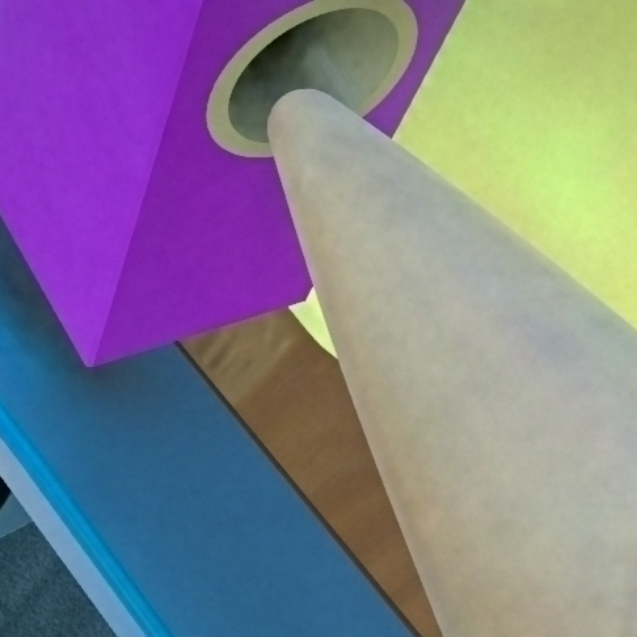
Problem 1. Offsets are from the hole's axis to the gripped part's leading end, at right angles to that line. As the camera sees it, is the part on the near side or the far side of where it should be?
the near side

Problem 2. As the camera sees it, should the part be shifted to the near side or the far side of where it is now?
the far side

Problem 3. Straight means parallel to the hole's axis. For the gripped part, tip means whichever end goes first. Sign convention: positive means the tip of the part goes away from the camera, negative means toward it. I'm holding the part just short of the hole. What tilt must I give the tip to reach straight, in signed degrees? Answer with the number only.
-8

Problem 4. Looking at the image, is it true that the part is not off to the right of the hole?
Yes

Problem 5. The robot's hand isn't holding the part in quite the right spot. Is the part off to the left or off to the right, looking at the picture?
It's off to the left.

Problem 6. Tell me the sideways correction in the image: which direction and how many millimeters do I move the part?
Right, 2.5 mm
